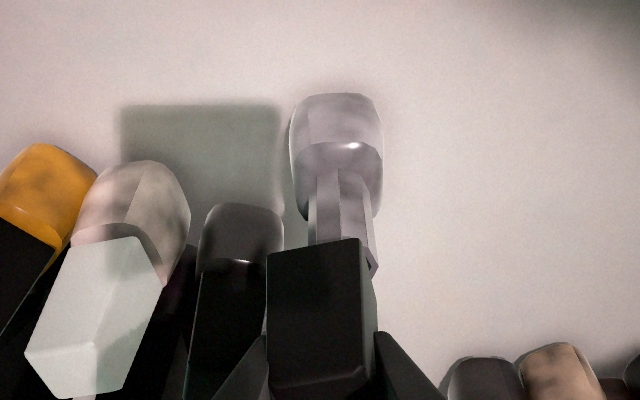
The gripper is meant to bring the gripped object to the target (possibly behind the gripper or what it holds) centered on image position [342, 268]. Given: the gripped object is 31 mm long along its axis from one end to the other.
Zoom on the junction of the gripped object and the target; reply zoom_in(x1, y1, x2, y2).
zoom_in(210, 150, 460, 400)
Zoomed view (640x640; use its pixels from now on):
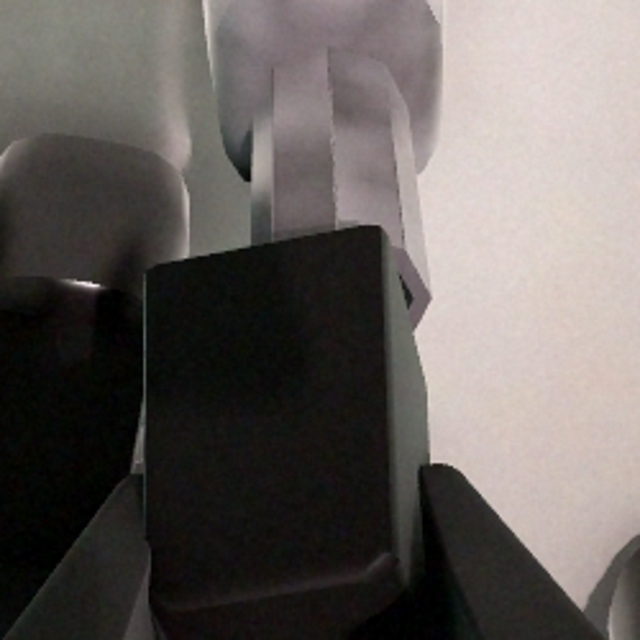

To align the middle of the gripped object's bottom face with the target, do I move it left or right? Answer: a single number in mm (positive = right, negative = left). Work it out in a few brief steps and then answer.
Leading end at (289, 335), target at (340, 302)
Gap along the axis ≈ 4.0 mm
Pushed straight on, it lands at (289, 302)
Its miss has a component of 50.9 px left
Scale that way ≈ 12.01 px/mm
Offset = 50.9 / 12.01 = 4.2 mm
Answer: +4.2

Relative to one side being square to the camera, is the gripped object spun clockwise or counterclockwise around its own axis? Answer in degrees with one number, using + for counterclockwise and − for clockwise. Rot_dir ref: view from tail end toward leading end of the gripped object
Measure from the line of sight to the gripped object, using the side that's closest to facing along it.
+12

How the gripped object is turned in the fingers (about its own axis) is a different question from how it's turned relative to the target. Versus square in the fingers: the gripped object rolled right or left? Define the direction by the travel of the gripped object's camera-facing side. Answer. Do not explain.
left
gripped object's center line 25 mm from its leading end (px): (294, 588)
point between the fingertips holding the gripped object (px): (290, 531)
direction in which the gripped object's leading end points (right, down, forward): [-0.01, -0.57, 0.82]
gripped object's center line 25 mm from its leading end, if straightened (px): (292, 588)
